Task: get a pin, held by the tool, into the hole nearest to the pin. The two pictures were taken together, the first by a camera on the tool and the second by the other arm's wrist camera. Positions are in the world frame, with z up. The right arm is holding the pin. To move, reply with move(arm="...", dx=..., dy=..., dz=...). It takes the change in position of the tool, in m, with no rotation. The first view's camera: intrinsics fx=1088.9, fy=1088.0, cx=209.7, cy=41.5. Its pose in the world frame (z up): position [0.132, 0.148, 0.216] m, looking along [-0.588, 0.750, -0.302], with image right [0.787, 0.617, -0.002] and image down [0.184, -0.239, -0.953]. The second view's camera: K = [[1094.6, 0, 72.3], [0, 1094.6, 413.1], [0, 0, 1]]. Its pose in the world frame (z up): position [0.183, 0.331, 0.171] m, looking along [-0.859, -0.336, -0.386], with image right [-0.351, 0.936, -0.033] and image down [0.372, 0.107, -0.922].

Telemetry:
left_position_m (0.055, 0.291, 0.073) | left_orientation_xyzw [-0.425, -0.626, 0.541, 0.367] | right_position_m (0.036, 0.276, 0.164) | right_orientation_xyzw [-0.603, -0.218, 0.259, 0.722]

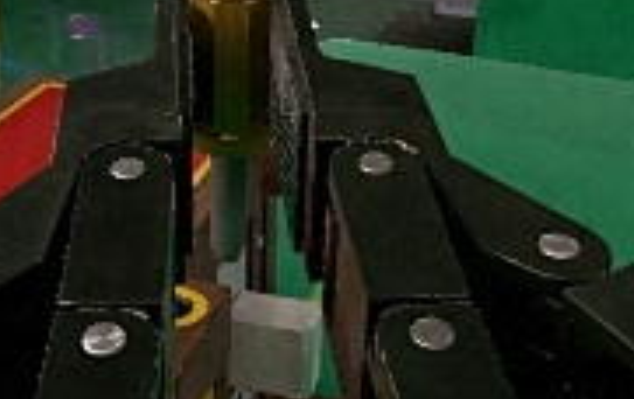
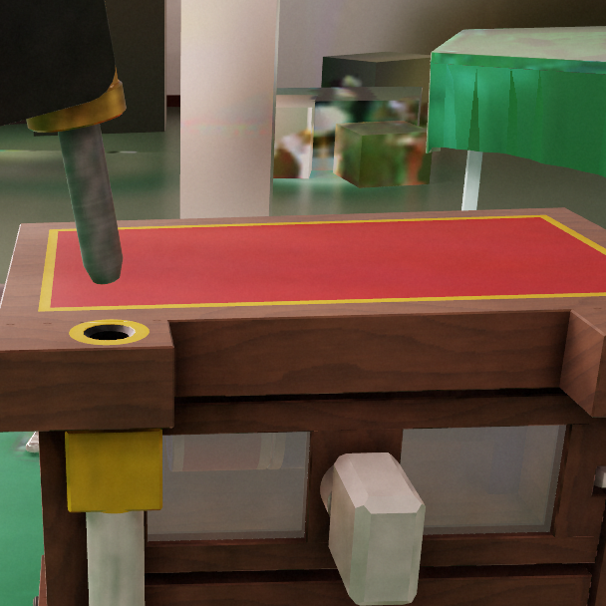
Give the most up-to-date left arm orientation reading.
[-0.425, -0.626, 0.541, 0.367]

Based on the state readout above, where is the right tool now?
(0.036, 0.276, 0.164)
